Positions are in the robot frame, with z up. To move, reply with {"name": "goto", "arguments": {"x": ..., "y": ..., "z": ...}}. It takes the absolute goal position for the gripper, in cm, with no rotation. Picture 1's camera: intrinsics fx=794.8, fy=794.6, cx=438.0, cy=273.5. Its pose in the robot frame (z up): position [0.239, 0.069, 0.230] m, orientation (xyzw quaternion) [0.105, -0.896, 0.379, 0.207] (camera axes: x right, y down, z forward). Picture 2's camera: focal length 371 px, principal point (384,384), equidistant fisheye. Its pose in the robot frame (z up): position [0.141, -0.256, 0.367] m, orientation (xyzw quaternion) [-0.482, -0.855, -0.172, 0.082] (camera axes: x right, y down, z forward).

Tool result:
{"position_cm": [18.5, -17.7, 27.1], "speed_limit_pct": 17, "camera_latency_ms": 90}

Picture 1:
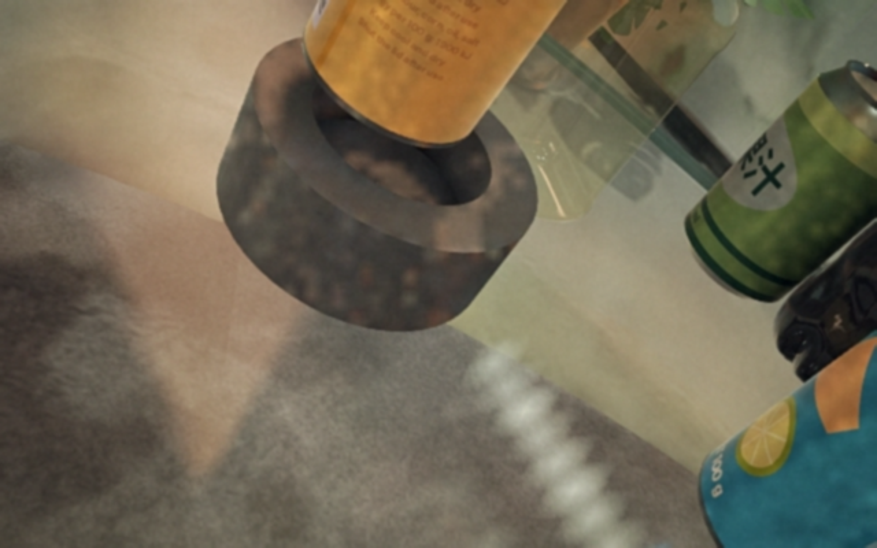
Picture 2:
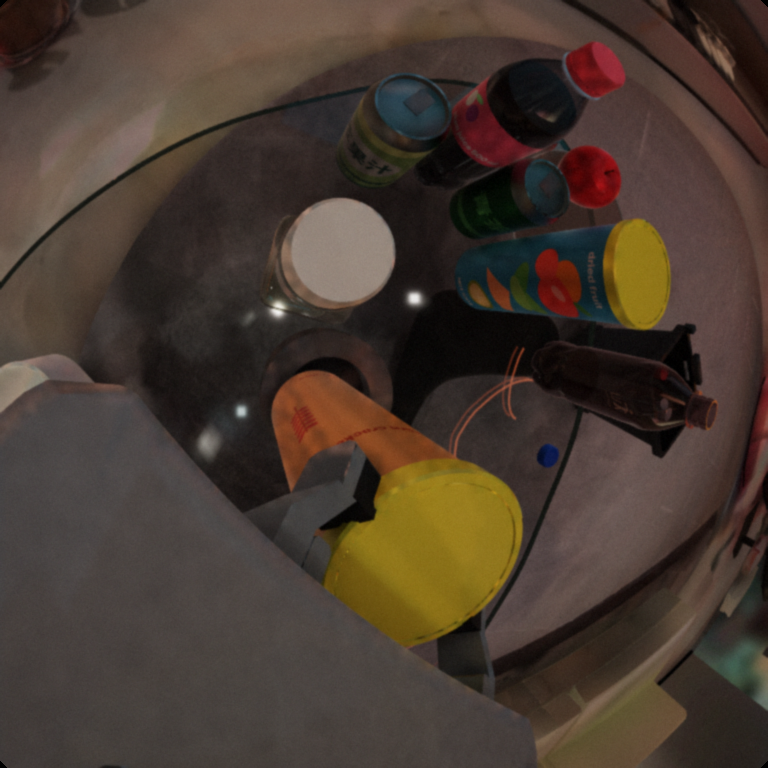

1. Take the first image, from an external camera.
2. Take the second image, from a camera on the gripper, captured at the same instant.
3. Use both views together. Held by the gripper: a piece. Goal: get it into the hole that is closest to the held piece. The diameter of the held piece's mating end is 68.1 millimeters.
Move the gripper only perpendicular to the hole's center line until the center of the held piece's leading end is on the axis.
{"name": "goto", "arguments": {"x": 17.3, "y": -16.9, "z": 27.1}}
